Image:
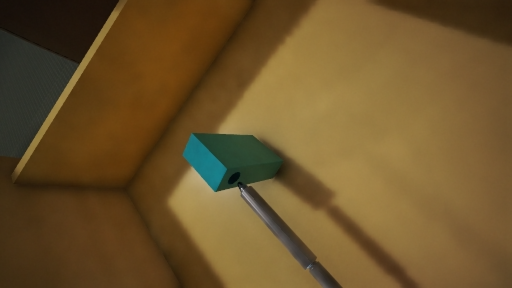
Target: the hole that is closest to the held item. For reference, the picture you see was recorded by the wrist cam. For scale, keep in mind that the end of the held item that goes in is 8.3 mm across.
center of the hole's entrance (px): (234, 178)
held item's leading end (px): (238, 182)
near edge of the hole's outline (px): (231, 175)
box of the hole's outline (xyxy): [227, 171, 240, 184]
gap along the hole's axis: 0.003 m
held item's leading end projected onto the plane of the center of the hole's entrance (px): (234, 178)
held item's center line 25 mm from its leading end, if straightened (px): (268, 213)
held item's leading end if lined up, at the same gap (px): (237, 182)
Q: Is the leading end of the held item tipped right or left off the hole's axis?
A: right
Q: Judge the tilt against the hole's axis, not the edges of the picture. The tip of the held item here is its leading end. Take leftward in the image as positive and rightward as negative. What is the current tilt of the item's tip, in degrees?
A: -2.1°
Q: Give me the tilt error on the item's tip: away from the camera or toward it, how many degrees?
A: Toward the camera, 3.4°
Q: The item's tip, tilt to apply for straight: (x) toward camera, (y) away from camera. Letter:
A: y
